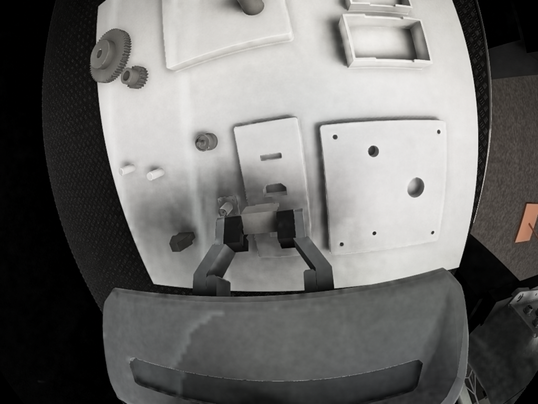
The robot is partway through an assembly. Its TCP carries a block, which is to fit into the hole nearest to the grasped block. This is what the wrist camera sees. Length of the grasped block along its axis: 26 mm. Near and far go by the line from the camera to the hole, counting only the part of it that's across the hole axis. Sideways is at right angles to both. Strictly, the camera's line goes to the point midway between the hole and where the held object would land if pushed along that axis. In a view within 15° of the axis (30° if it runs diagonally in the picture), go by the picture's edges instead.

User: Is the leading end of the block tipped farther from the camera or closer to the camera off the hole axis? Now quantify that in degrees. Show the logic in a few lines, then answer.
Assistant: Leading end at [265, 209]
20 mm back along its center line: [261, 219]
If it were straight, that would be at [259, 222]
The difference has a component of 3.1 px closer to the camera
At about 1.52 px/mm, that's 3.1 / 1.52 = 2.0 mm
Its rear end leans asin(2.0 / 20) = 6° that way, so its leading end points farther from the camera
Answer: 6 deg farther
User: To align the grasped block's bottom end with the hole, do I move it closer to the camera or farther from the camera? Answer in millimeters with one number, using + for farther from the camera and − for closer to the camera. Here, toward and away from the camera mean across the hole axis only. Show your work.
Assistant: Leading end at [265, 209], hole at [274, 190]
Gap along the axis ≈ 30.9 mm
Pushed straight in, it lands at [272, 195]
Its miss has a component of 5.6 px farther from the camera
Scale that way ≈ 1.18 px/mm
Offset = 5.6 / 1.18 = 4.7 mm
Answer: -4.7
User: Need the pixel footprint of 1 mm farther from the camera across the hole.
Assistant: 1.2
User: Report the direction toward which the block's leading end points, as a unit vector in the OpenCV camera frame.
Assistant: [0.11, -0.26, 0.96]
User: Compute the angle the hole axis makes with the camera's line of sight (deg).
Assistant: 19
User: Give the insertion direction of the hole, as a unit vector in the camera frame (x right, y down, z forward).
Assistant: [0.16, -0.34, 0.93]
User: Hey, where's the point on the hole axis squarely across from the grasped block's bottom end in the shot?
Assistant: [268, 203]
